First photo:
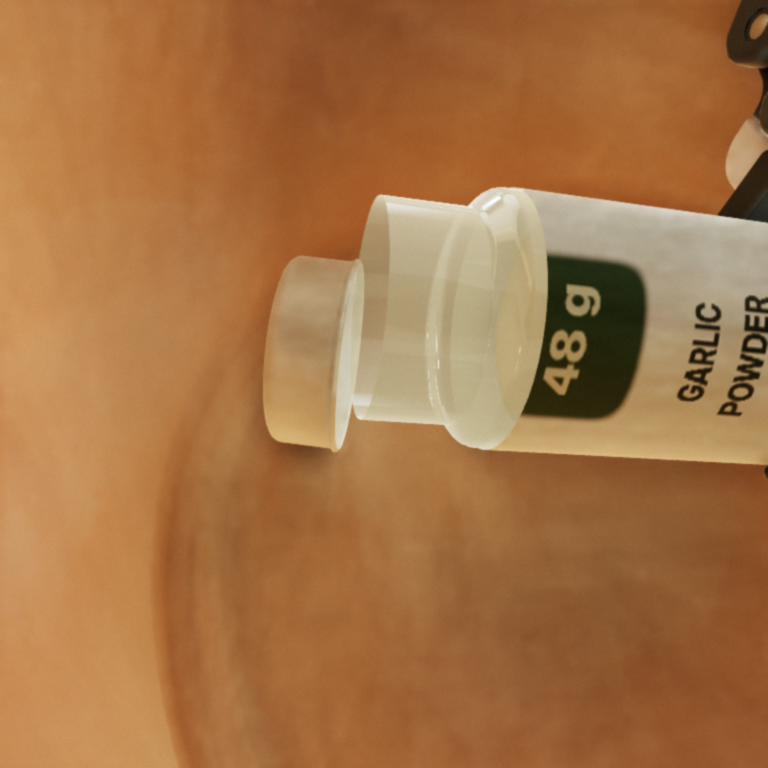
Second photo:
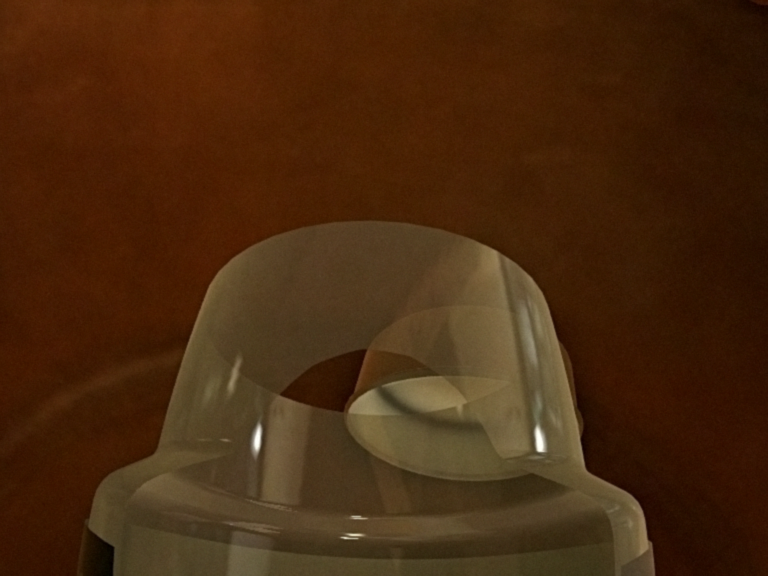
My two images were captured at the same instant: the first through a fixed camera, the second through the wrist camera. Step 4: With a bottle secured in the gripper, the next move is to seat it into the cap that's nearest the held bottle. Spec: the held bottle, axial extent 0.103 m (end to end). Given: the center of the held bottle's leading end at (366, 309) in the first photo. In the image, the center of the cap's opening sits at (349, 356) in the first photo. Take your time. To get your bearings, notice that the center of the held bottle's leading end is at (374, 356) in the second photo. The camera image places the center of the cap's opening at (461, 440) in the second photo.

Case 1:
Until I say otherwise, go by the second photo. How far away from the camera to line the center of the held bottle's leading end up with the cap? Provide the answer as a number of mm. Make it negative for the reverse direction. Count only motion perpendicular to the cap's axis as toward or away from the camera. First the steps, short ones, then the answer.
The second photo: leading end at (374, 356), cap at (461, 440)
The first photo: leading end at (366, 309), cap at (349, 356)
Let g be the gap along the axis, d the offset away from the second photo's camera, and s the offset to the right in the second photo
s ≈ -12.7 mm
In the second photo it looks -7.8 mm out along the axis: 0.9 g + 0.43 d + 0.05 s = -7.8
In the first photo it looks -7.9 mm across the axis (down is positive): 0.65 d - 0.76 s = -7.9
Solving: g = 4.9 mm, d = -27.0 mm
So: 27.0

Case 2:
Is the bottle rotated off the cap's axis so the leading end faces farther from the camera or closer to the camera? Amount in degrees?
9 degrees closer

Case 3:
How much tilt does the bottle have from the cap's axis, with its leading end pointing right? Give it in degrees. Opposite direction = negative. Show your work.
Leading end at (374, 356)
10 mm back along its center line: (371, 449)
If it were straight, that would be at (350, 442)
The difference has a component of 19.6 px right
At about 11.03 px/mm, that's 19.6 / 11.03 = 1.8 mm
Its tail end leans asin(1.8 / 10) = 10° that way, so its leading end points left
So: -10

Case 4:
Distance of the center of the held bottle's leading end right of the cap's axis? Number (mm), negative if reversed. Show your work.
Leading end at (374, 356), cap at (461, 440)
Gap along the axis ≈ 4.8 mm
Pushed straight in, it lands at (384, 322)
Its miss has a component of 91.2 px left
Scale that way ≈ 7.21 px/mm
Offset = 91.2 / 7.21 = 12.6 mm
So: -12.6

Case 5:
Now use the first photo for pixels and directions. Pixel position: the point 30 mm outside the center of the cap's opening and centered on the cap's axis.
(491, 373)

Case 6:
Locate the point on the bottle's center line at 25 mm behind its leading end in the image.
(511, 323)

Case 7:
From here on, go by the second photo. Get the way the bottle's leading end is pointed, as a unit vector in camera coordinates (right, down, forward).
[0.02, -0.77, 0.64]

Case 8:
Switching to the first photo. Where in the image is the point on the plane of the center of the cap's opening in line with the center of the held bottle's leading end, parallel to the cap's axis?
(337, 305)
